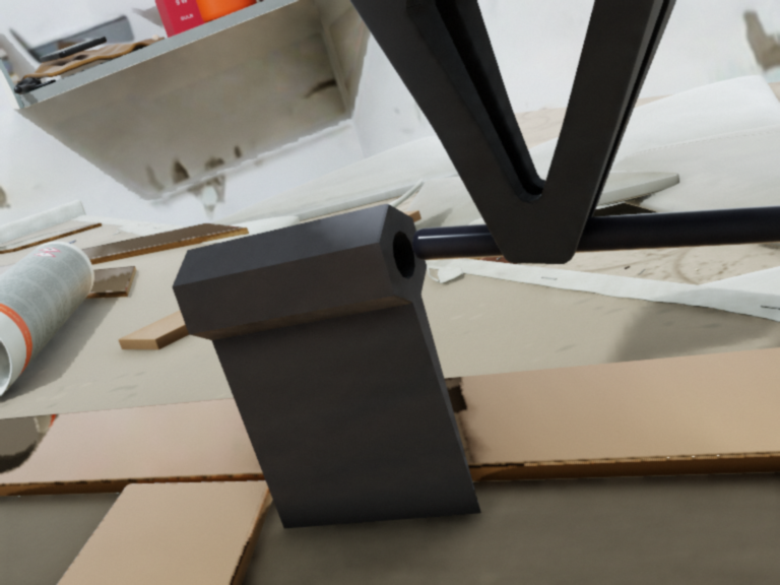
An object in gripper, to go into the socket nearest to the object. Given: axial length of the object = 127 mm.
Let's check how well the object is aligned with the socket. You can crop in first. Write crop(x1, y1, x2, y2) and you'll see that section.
crop(350, 160, 490, 300)
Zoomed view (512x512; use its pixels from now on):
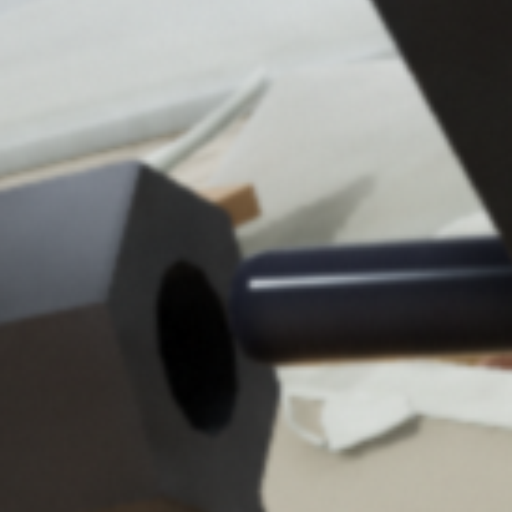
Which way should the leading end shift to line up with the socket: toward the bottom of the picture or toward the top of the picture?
down
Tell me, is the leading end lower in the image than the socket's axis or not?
no
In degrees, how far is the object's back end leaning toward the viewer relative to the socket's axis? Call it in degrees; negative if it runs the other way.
-1
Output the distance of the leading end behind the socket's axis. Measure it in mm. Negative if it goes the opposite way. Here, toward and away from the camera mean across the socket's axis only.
-0.5
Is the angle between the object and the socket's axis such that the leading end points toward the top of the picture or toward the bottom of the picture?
up
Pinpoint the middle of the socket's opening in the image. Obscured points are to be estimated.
(197, 348)
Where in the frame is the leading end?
(240, 309)
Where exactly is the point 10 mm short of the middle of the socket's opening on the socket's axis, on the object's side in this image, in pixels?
(341, 318)
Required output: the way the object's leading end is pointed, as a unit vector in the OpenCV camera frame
[-0.91, 0.03, 0.41]
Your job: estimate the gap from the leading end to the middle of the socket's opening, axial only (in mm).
3.7 mm
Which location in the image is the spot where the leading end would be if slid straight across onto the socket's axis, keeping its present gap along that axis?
(249, 337)
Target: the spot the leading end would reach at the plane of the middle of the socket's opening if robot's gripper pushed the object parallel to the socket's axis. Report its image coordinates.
(188, 320)
